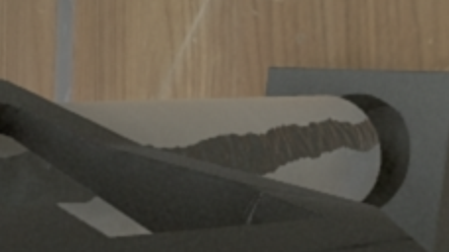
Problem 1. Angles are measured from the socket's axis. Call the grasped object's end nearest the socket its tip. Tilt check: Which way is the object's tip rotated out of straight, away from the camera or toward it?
The tip is rotated 3° away from the camera.
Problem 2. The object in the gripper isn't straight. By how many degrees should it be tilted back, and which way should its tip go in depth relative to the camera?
3°, tip toward the camera
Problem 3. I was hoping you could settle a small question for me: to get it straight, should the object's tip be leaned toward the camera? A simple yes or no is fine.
Yes
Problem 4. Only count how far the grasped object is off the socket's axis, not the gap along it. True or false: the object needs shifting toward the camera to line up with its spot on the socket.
True
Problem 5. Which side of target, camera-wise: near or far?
Far.
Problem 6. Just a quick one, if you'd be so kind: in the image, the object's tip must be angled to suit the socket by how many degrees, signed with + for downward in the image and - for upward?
+10°
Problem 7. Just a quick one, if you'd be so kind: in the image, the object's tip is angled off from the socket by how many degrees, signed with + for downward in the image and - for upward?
-10°
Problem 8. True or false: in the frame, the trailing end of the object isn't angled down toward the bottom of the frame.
False
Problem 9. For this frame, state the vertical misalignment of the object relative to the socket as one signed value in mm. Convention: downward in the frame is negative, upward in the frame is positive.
-1.7 mm
